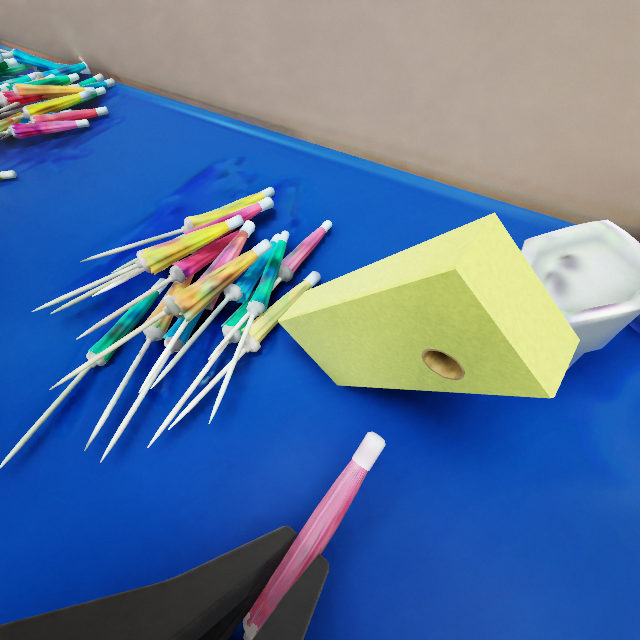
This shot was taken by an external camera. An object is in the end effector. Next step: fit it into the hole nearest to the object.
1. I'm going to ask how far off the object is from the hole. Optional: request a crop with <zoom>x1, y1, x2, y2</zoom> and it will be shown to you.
<zoom>290, 320, 520, 550</zoom>
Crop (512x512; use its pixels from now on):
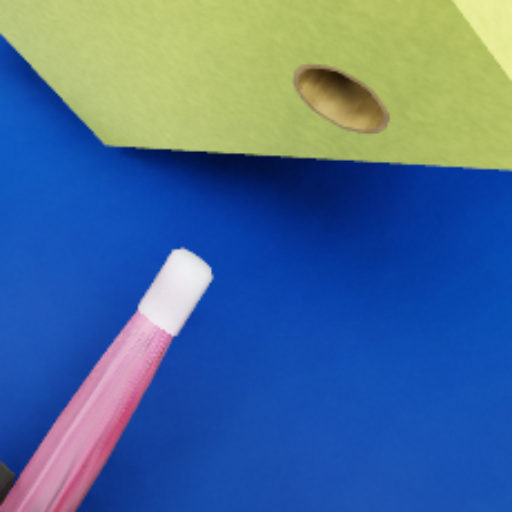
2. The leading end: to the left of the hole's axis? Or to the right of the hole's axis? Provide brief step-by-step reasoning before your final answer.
Leading end at [197, 256], hole at [339, 99]
Gap along the axis ≈ 24.2 mm
Pushed straight in, it lands at [303, 96]
Its miss has a component of 31.7 px to the left
Scale that way ≈ 8.77 px/mm
Offset = 31.7 / 8.77 = 3.6 mm
So: Left
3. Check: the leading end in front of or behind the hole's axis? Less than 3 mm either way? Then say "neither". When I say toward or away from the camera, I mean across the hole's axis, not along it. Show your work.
Leading end at [197, 256], hole at [339, 99]
Gap along the axis ≈ 24.2 mm
Pushed straight in, it lands at [303, 96]
Its miss has a component of 16.3 px away from the viewer
Scale that way ≈ 4.14 px/mm
Offset = 16.3 / 4.14 = 3.9 mm
So: Behind
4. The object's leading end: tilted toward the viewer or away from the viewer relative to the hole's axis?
Toward
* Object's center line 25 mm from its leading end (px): [72, 455]
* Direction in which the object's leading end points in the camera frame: [0.56, -0.83, 0.10]
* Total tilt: 20°
